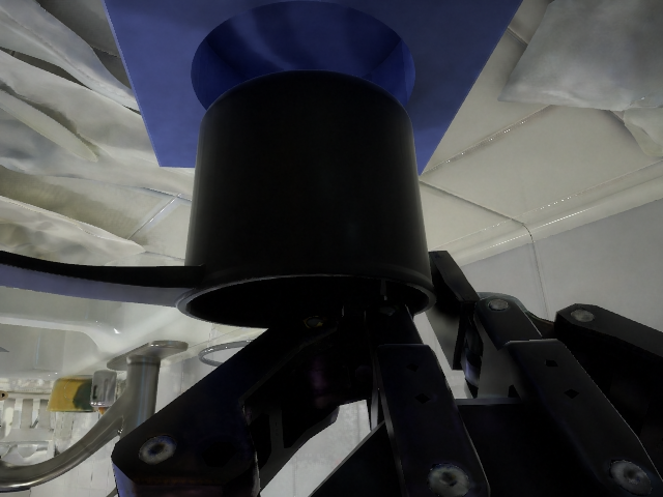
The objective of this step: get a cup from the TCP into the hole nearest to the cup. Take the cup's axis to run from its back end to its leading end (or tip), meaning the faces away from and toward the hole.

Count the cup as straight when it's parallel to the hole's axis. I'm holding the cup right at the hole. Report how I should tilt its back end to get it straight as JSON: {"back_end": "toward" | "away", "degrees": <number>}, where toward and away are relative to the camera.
{"back_end": "toward", "degrees": 2}
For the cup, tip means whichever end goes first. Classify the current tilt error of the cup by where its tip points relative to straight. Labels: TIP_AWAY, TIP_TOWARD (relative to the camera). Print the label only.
TIP_TOWARD
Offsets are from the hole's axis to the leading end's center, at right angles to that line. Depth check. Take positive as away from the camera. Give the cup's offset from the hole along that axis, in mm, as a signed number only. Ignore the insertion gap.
+7
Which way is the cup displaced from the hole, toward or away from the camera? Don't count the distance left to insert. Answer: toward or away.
away
